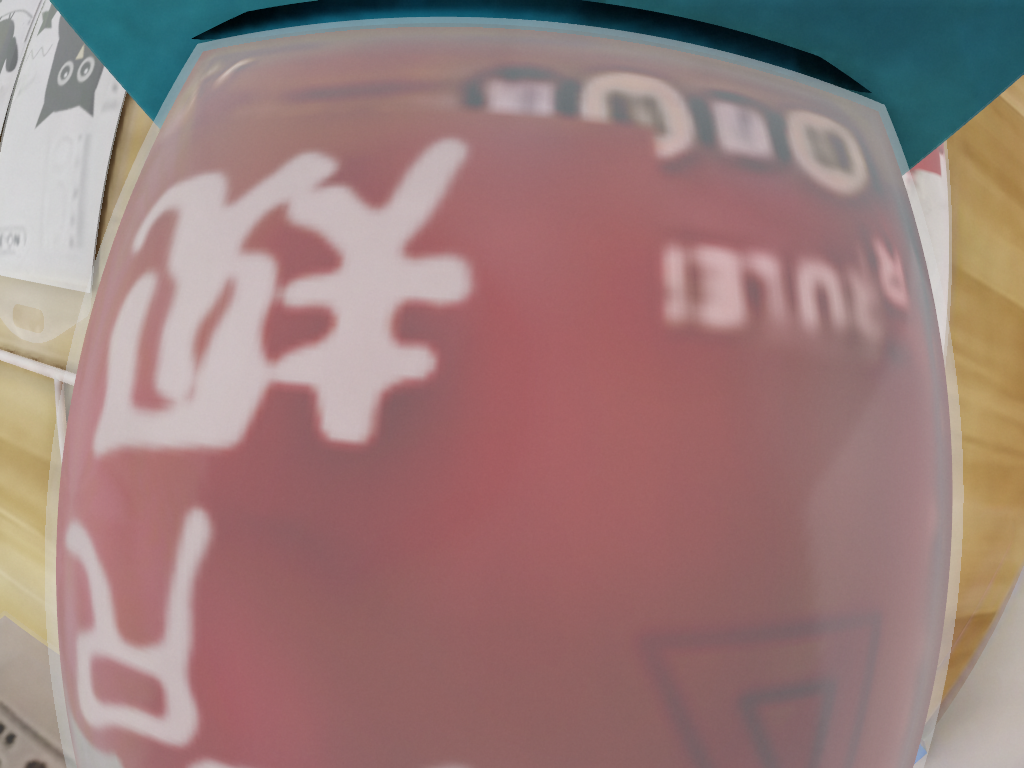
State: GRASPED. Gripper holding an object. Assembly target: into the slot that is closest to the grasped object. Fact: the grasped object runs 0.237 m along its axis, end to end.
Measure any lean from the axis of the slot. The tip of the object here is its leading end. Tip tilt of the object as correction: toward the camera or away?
As correction, the tip should be tilted 3.1° toward the camera.
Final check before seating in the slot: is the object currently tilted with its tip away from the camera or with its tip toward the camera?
It is tilted with its tip 3.1° away from the camera.
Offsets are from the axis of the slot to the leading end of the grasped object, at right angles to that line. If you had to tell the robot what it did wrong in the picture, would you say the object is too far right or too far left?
I'd say it's too far right.
